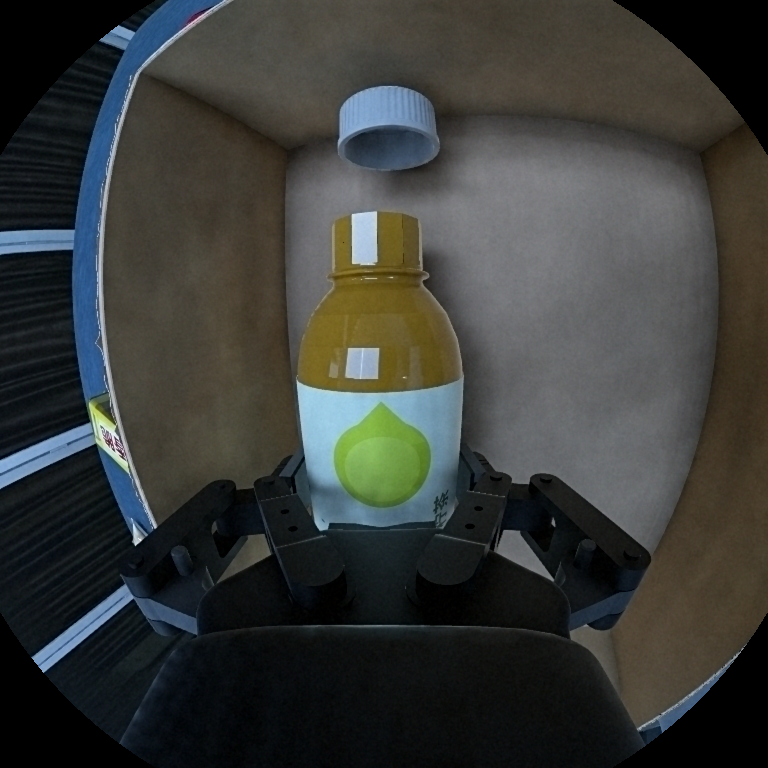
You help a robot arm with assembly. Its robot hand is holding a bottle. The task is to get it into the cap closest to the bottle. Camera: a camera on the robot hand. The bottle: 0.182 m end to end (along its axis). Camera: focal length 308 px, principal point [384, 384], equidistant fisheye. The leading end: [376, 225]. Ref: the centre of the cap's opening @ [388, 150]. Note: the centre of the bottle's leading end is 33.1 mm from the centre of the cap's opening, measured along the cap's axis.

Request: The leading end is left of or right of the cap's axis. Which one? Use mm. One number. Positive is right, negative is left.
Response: -6.0
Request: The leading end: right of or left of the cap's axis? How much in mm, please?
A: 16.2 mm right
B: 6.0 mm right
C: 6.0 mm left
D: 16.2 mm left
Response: C
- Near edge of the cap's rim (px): [389, 127]
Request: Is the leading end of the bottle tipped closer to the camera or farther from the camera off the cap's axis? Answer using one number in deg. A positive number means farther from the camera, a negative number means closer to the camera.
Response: 1
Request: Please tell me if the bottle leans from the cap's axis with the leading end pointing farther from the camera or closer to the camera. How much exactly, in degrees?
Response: Farther, 1°
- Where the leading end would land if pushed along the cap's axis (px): [374, 154]
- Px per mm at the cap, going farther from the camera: 1.1
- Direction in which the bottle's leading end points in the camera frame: [-0.02, -0.97, -0.23]
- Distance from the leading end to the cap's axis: 6.7 mm
